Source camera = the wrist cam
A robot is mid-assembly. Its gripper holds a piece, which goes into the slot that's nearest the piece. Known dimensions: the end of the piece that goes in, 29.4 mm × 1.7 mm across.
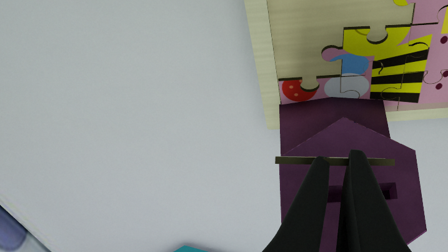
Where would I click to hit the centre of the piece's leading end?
[321, 159]
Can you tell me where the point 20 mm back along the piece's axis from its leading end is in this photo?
[326, 160]
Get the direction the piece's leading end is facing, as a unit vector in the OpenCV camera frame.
[-0.04, 0.10, 0.99]
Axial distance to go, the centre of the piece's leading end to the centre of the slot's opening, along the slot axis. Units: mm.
Hard to tell from nearly end-on: roughly 17 to 37 mm. A side view would help.
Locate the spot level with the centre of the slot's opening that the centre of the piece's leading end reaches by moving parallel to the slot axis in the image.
[318, 179]
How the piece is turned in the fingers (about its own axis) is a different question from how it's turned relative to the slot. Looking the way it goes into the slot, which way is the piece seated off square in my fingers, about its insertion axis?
Counterclockwise
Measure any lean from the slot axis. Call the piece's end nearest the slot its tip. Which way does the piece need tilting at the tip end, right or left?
Right
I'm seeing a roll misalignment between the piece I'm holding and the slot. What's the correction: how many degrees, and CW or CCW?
4° CCW
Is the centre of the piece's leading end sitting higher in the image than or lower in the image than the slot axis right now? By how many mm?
5.1 mm higher
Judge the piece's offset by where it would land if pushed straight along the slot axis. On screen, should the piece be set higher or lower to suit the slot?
lower
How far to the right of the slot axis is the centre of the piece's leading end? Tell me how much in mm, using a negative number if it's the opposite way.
-12.0
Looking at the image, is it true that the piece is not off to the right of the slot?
Yes
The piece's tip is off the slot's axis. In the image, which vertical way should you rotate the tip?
Down
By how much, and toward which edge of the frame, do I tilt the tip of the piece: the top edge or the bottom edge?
16° toward the bottom edge
